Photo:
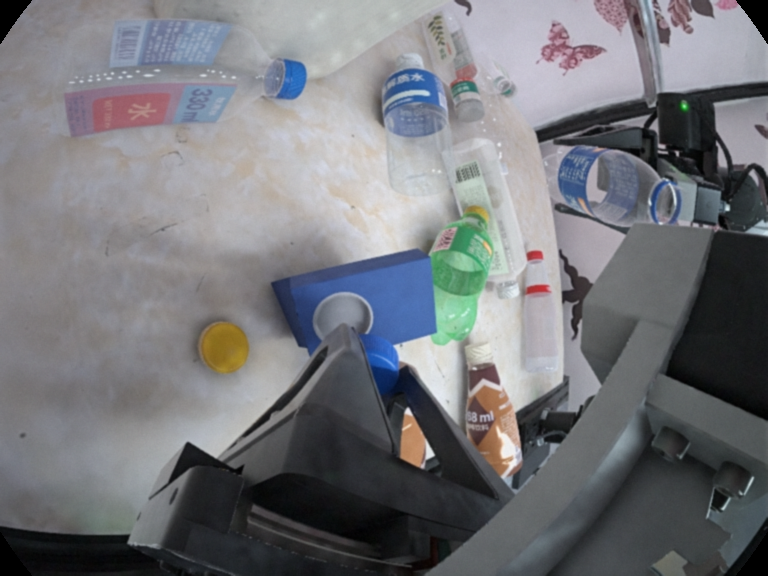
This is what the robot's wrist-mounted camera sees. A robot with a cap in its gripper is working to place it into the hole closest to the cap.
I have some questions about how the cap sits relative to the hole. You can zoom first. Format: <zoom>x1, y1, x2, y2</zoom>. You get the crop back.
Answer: <zoom>260, 250, 430, 420</zoom>
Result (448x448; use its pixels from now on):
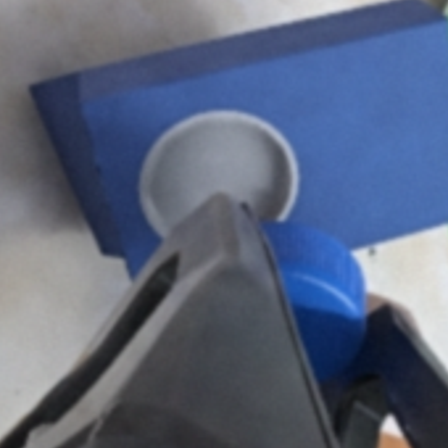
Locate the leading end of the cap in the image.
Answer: (278, 290)
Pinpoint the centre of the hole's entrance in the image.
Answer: (219, 186)
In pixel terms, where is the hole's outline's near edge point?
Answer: (196, 122)
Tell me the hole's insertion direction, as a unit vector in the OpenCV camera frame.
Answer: [-0.26, -0.34, 0.90]
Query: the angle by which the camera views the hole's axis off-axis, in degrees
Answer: 27
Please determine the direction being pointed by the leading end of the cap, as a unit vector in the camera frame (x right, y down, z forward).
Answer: [0.01, -0.47, 0.88]
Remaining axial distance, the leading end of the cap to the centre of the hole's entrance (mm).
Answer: 35.4 mm
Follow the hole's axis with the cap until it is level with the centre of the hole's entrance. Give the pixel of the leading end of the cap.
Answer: (242, 197)
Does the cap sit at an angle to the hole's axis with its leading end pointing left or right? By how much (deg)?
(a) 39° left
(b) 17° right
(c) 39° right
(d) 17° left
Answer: b
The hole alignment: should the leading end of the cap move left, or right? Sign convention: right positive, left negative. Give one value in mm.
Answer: -3.7
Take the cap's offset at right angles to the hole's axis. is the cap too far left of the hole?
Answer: no
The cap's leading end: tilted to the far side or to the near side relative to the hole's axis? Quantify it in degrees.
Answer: 3° to the near side
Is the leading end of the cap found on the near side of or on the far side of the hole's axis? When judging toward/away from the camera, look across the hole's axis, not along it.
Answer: Far side
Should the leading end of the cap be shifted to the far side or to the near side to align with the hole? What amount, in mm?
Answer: 4.2 mm to the near side
